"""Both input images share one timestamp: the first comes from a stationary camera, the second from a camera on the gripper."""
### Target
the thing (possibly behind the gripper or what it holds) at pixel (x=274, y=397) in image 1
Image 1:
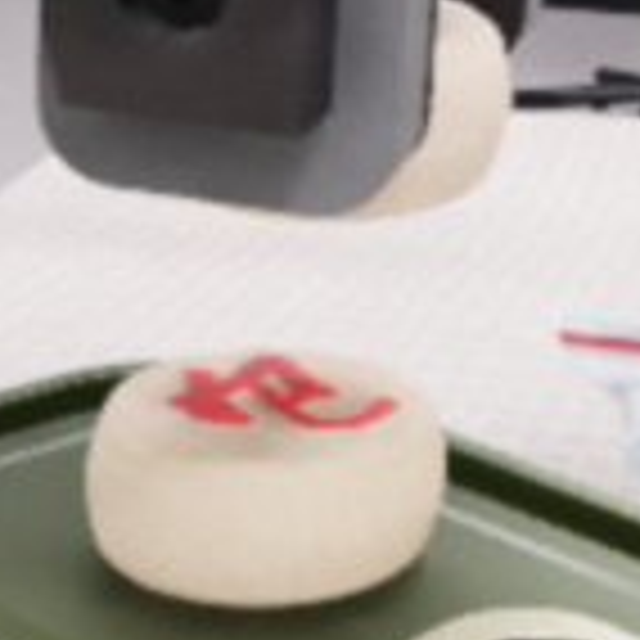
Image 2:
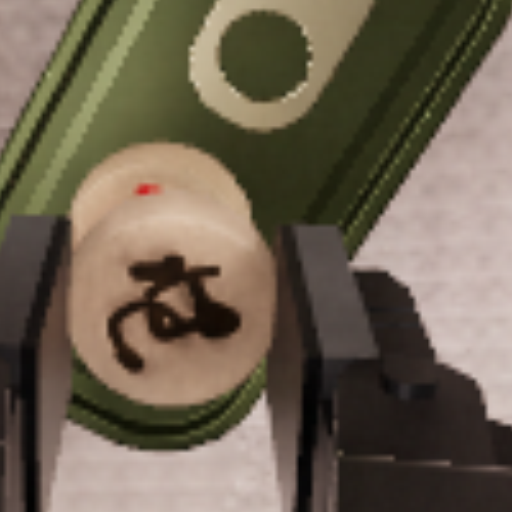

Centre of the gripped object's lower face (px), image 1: (320, 162)
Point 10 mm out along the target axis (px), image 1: (285, 259)
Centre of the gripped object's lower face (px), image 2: (172, 282)
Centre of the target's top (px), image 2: (155, 248)
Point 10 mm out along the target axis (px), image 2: (145, 278)
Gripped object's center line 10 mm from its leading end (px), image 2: (171, 316)
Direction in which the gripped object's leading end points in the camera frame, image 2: [0.02, -0.36, 0.93]
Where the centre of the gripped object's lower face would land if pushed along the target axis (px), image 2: (188, 226)
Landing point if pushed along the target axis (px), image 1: (300, 424)
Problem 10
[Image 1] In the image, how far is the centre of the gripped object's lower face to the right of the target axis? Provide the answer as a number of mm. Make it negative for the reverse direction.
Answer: 1.9
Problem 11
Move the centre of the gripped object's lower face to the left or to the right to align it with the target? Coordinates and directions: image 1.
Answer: Left
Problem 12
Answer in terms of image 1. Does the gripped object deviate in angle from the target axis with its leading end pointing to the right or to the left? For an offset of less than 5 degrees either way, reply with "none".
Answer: none
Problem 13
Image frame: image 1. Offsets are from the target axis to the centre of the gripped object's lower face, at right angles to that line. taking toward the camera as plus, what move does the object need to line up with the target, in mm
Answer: -5.0 mm
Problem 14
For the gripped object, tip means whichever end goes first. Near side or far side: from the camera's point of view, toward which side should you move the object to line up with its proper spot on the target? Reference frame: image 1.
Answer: Far side
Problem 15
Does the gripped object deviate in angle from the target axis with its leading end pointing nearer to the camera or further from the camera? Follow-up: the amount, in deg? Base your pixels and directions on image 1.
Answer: 6.2 degrees further
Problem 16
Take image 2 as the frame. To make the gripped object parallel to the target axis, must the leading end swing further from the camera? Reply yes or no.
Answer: No
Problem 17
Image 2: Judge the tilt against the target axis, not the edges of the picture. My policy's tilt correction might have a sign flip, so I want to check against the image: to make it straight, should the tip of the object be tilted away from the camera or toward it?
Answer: The tip should be tilted toward the camera.
